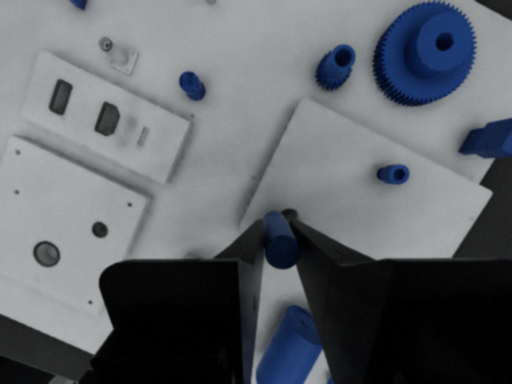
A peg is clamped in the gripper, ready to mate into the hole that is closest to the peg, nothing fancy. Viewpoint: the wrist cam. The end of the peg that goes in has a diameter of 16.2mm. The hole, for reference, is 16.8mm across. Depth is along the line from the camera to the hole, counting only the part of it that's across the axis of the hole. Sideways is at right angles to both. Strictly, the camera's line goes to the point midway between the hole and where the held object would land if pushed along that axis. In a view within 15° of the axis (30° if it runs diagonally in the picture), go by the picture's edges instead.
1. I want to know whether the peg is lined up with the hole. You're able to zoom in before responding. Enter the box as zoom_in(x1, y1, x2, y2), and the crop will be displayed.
zoom_in(210, 160, 320, 270)
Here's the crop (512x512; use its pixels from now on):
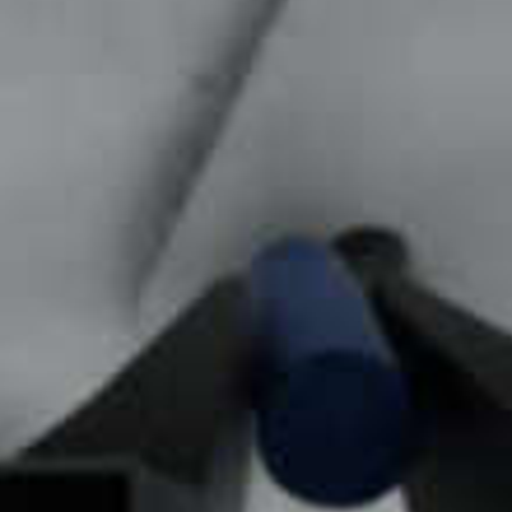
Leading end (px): x=297, y=285
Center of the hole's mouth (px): x=369, y=279
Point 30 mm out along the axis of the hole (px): x=410, y=346
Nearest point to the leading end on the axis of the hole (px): x=371, y=282
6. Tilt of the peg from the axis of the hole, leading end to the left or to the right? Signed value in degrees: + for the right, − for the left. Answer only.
-1
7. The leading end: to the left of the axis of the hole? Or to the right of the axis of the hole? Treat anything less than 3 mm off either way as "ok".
Left
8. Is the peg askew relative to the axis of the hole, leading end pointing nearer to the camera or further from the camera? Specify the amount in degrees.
1° nearer
